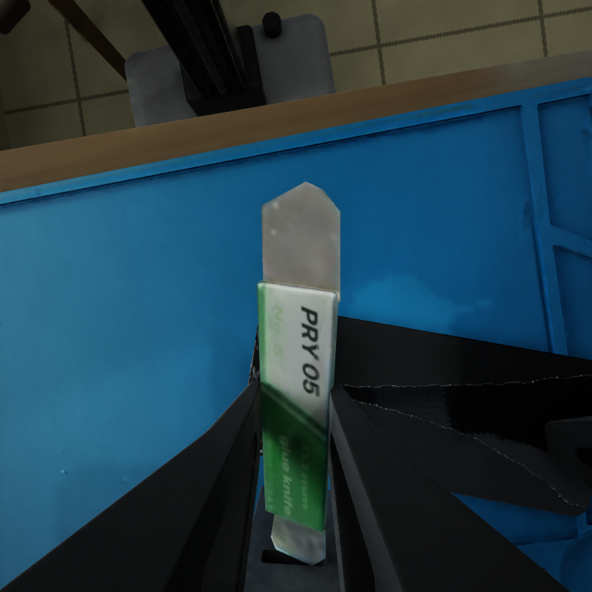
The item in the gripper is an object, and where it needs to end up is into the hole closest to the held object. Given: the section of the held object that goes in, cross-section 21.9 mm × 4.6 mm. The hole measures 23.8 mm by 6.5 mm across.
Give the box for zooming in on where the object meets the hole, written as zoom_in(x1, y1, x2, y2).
zoom_in(100, 262, 430, 592)
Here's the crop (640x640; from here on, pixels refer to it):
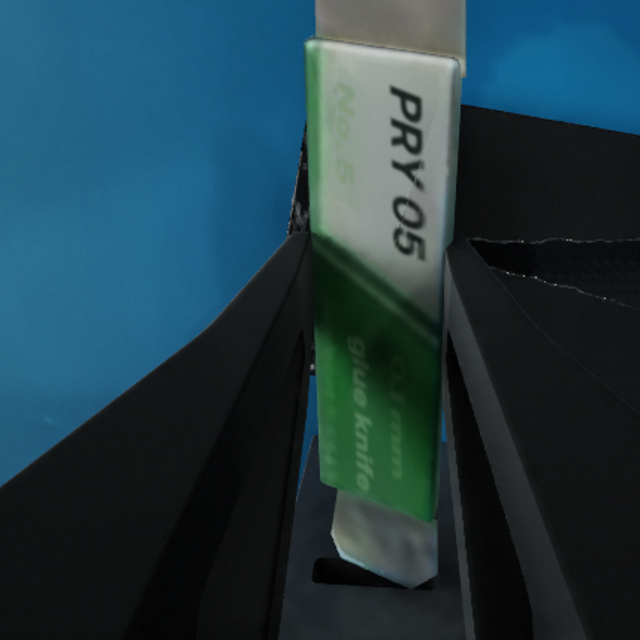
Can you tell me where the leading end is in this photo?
(379,576)
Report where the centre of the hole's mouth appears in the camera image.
(376,573)
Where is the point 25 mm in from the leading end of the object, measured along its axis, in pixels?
(382,468)
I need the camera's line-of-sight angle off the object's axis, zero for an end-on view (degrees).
37.0
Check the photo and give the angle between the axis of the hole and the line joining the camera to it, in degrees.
51.6
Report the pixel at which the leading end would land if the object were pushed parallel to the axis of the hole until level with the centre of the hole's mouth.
(379,581)
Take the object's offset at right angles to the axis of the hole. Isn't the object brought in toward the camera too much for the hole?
Yes
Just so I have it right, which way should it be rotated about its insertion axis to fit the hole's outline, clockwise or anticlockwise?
Anticlockwise
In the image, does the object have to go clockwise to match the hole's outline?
No.
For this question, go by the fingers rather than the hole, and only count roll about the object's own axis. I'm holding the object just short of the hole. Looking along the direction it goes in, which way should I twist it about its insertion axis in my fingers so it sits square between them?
Counterclockwise
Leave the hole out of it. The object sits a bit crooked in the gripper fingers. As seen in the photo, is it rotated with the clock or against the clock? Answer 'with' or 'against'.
with
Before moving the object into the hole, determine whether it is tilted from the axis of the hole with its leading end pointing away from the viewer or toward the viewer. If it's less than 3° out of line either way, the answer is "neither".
Away
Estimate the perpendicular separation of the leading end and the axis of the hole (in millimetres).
1.9
